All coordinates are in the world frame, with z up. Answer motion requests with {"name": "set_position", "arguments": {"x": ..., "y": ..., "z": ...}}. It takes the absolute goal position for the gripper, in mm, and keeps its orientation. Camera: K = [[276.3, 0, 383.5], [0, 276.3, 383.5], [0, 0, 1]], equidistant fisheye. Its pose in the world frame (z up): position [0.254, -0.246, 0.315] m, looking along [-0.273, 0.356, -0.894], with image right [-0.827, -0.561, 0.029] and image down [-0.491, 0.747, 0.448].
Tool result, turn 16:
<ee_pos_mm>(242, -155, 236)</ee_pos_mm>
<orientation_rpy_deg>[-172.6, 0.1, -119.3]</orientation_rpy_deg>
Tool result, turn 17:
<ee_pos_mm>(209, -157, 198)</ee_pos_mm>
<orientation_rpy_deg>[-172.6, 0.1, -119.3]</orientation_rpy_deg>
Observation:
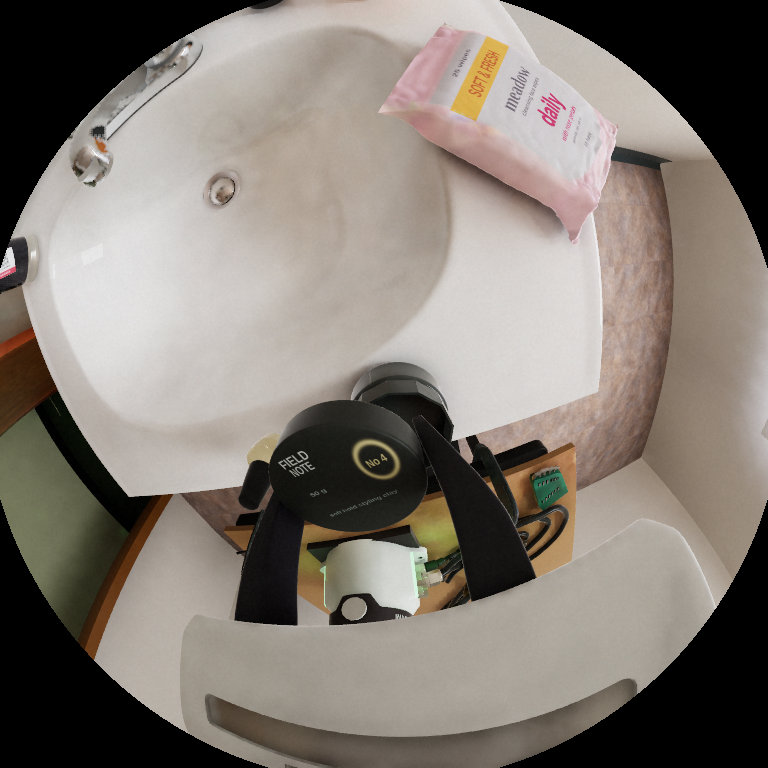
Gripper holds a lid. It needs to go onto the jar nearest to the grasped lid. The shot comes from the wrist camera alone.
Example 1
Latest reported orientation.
[-172.6, 0.1, -119.3]
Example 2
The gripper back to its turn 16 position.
{"name": "set_position", "arguments": {"x": 242, "y": -155, "z": 236}}
